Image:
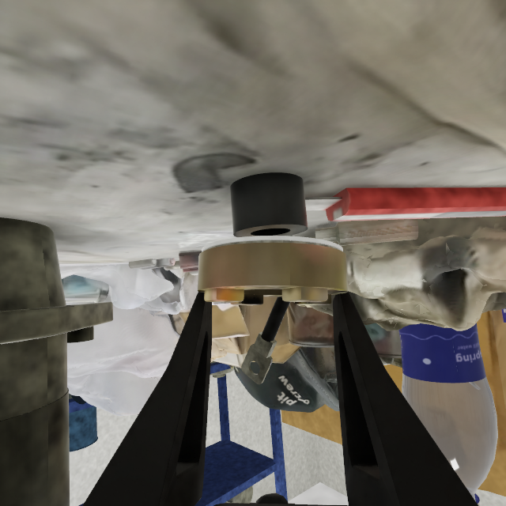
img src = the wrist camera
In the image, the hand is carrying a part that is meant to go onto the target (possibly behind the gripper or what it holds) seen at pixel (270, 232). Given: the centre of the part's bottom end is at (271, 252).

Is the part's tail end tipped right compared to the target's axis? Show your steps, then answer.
Leading end at (271, 252)
50 mm back along its center line: (271, 393)
If it were straight, that would be at (283, 390)
The difference has a component of 11.5 px left
At about 2.83 px/mm, that's 11.5 / 2.83 = 4.1 mm
Its tail end leans asin(4.1 / 50) = 5° that way, so its leading end points right
=> no
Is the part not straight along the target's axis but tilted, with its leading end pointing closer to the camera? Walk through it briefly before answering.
Leading end at (271, 252)
50 mm back along its center line: (271, 393)
If it were straight, that would be at (283, 390)
The difference has a component of 3.6 px closer to the camera
At about 0.87 px/mm, that's 3.6 / 0.87 = 4.1 mm
Its tail end leans asin(4.1 / 50) = 5° that way, so its leading end points farther from the camera
=> no
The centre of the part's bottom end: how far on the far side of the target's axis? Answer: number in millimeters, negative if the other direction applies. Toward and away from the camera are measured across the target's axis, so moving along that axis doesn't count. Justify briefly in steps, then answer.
Leading end at (271, 252), target at (270, 232)
Gap along the axis ≈ 6.0 mm
Pushed straight on, it lands at (270, 236)
Its miss has a component of 4.4 px farther from the camera
Scale that way ≈ 0.45 px/mm
Offset = 4.4 / 0.45 = 9.8 mm
=> 9.8
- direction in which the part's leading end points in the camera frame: [0.01, -0.98, 0.19]
